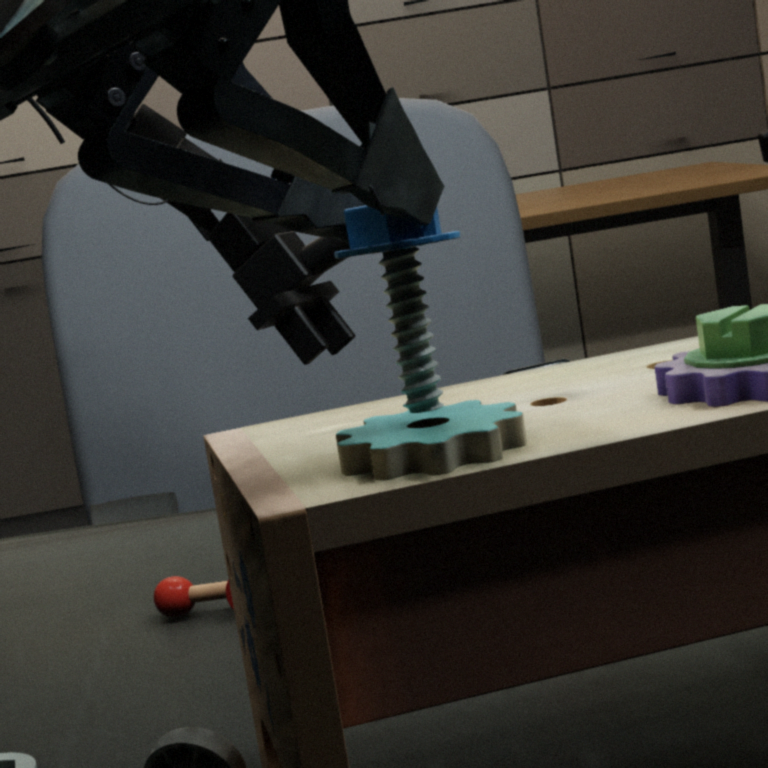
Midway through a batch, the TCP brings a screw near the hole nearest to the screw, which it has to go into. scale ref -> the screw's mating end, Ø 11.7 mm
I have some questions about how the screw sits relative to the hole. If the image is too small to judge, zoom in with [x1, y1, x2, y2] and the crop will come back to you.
[310, 240, 510, 440]
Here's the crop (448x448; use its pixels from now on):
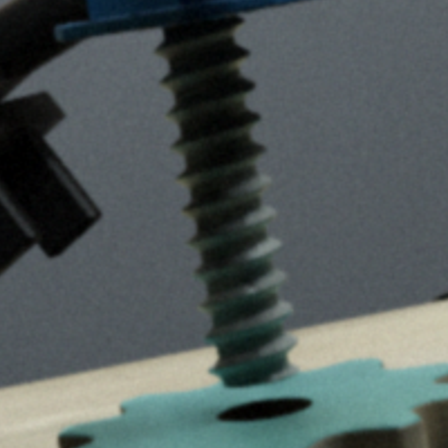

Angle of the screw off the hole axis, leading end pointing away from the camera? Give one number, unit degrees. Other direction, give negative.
-4

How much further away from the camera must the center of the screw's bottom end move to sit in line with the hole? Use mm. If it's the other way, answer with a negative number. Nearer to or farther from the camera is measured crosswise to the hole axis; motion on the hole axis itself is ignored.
-1.8

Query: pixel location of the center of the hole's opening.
(264, 409)

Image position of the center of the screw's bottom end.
(259, 381)

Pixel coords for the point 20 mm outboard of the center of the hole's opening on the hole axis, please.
(239, 252)

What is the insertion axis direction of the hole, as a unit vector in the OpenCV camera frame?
[0.16, 0.97, 0.17]

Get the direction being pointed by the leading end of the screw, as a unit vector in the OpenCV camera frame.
[0.17, 0.98, 0.09]

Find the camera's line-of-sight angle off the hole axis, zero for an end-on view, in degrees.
78°

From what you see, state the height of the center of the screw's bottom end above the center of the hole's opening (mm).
3.3 mm
